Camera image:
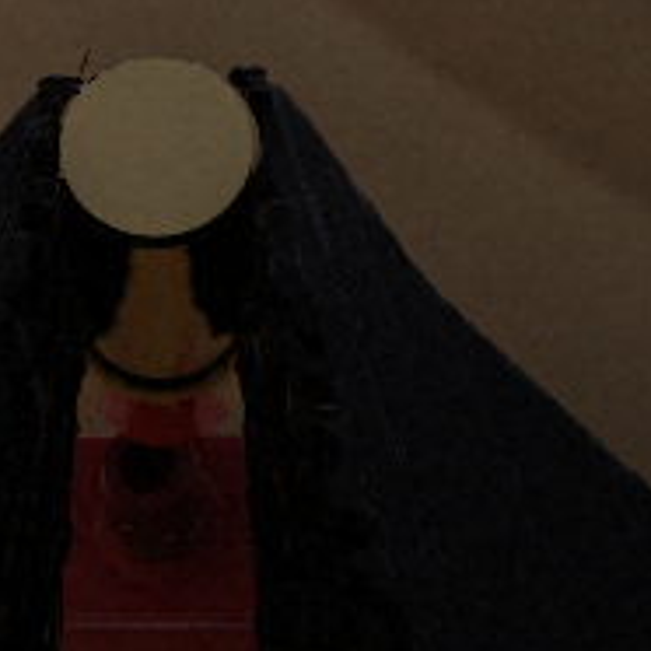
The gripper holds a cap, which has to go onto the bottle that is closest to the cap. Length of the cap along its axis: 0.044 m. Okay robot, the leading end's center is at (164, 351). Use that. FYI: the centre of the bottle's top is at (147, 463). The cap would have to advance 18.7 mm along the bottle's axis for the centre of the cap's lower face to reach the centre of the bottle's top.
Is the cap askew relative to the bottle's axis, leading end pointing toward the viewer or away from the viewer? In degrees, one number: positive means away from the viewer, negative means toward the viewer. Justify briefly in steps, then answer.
If it were straight, the cap would be seen about 36° from end-on
It's seen about 18° from end-on
Its back end leans 36 - 18 = 18° toward the viewer, so its leading end points away from the viewer
=> 18

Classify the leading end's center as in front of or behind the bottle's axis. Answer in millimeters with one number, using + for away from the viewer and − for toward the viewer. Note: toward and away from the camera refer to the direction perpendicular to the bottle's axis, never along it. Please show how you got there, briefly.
Leading end at (164, 351), bottle at (147, 463)
Gap along the axis ≈ 18.7 mm
Pushed straight on, it lands at (184, 462)
Its miss has a component of 8.4 px toward the viewer
Scale that way ≈ 9.01 px/mm
Offset = 8.4 / 9.01 = 0.9 mm
=> -0.9
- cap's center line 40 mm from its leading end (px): (157, 164)
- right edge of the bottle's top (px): (193, 451)
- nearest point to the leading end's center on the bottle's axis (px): (125, 352)
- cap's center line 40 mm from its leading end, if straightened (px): (110, 41)
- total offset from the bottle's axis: 4.0 mm
